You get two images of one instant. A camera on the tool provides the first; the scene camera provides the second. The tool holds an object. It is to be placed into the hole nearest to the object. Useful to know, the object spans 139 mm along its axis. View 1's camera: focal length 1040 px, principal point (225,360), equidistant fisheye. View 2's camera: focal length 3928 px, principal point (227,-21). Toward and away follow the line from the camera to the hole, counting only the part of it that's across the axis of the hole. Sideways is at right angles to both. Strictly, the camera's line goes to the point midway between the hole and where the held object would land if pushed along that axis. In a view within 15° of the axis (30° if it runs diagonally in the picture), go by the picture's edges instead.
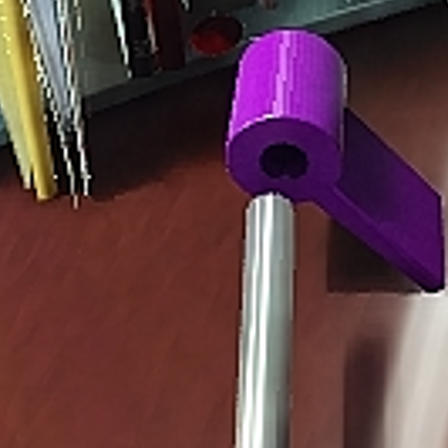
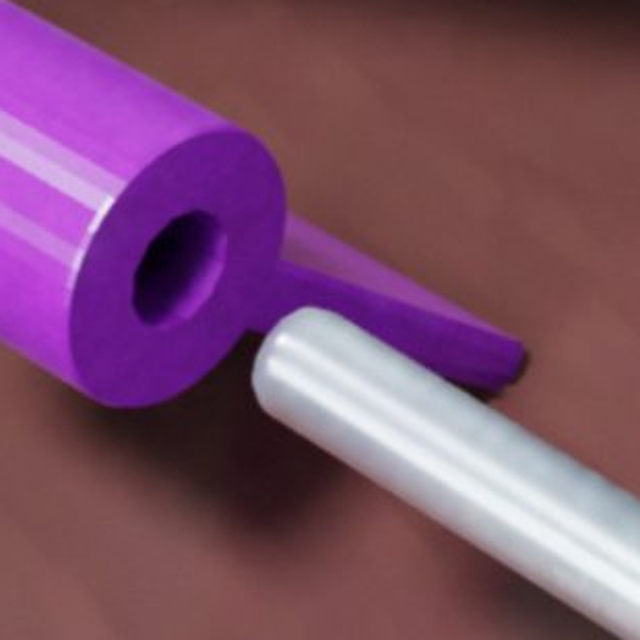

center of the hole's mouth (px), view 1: (283,162)
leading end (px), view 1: (270,203)
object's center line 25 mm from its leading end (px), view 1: (267,298)
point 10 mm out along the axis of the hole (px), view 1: (280,192)
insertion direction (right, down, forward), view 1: [0.10, -0.79, 0.61]
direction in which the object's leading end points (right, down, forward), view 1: [0.05, -0.85, 0.53]
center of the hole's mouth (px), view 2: (179,270)
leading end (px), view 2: (277,347)
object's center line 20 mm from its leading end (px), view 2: (464,465)
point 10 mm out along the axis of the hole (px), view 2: (263,318)
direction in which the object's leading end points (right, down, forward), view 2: [-0.74, -0.42, 0.52]
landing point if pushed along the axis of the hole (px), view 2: (164,280)
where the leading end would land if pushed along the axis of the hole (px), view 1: (275,161)
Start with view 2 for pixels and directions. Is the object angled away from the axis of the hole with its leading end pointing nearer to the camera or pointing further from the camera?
nearer
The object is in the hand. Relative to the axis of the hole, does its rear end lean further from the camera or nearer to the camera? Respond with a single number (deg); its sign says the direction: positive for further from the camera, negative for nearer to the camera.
7
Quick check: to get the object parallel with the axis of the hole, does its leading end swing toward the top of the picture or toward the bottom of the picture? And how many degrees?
1 degree down
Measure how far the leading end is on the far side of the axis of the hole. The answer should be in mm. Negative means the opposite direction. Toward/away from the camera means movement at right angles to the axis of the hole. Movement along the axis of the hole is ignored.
-1
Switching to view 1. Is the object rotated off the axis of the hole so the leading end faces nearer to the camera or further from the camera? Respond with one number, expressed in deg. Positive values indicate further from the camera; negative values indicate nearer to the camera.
-6
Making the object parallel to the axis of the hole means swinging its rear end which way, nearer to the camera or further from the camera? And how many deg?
6 degrees nearer
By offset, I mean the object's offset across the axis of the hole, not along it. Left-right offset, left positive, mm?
2 mm
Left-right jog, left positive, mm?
-2 mm
